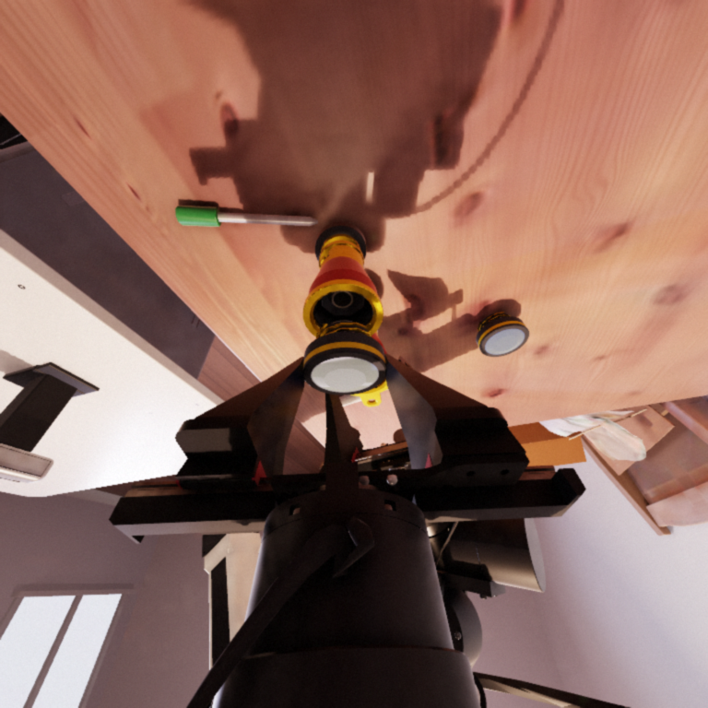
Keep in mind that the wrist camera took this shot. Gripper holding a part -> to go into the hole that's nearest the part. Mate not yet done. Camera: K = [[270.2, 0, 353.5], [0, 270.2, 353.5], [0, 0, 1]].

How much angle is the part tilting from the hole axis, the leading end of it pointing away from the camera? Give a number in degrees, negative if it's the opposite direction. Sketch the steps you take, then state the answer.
Leading end at (344, 333)
30 mm back along its center line: (344, 369)
If it were straight, that would be at (345, 367)
The difference has a component of 2.8 px away from the camera
At about 0.98 px/mm, that's 2.8 / 0.98 = 2.9 mm
Its back end leans asin(2.9 / 30) = 6° that way, so its leading end points towards the camera
=> -6
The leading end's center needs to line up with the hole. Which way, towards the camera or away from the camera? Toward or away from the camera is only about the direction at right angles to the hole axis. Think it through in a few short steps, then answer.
Leading end at (344, 333), hole at (343, 317)
Gap along the axis ≈ 3.2 mm
Pushed straight in, it lands at (343, 330)
Its miss has a component of 12.3 px away from the camera
Scale that way ≈ 1.07 px/mm
Offset = 12.3 / 1.07 = 11.5 mm
=> Towards
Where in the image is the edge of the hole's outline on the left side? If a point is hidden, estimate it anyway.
(310, 318)
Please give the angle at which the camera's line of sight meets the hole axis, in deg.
41°
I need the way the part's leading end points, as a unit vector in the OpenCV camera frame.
[-0.04, -0.81, 0.58]
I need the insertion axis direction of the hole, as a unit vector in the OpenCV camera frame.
[-0.05, -0.75, 0.66]
